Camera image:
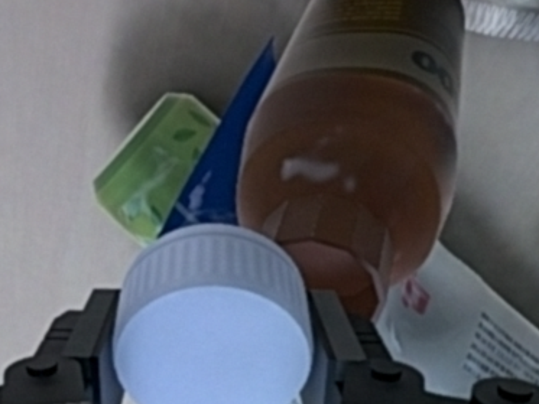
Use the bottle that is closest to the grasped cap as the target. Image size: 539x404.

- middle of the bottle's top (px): (312, 295)
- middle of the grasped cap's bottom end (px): (212, 299)
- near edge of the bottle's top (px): (334, 241)
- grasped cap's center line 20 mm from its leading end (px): (212, 362)
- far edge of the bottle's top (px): (293, 341)
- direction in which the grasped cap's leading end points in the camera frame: [0.02, -0.64, 0.77]
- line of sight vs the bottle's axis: 41°
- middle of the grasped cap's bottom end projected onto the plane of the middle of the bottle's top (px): (232, 251)
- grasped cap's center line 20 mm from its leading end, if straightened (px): (184, 366)
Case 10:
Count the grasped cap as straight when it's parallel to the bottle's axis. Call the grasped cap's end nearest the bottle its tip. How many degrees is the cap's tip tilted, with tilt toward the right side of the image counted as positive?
-14°
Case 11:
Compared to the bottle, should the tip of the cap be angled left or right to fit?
Right.
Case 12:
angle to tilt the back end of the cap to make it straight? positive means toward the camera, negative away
-9°
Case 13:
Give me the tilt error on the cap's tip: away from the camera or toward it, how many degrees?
Away from the camera, 9°
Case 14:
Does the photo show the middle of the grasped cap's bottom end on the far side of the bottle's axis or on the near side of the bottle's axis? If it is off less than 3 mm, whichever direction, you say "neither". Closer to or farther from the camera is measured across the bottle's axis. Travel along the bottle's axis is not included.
near side
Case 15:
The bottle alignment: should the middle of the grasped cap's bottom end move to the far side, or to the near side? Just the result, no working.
far side
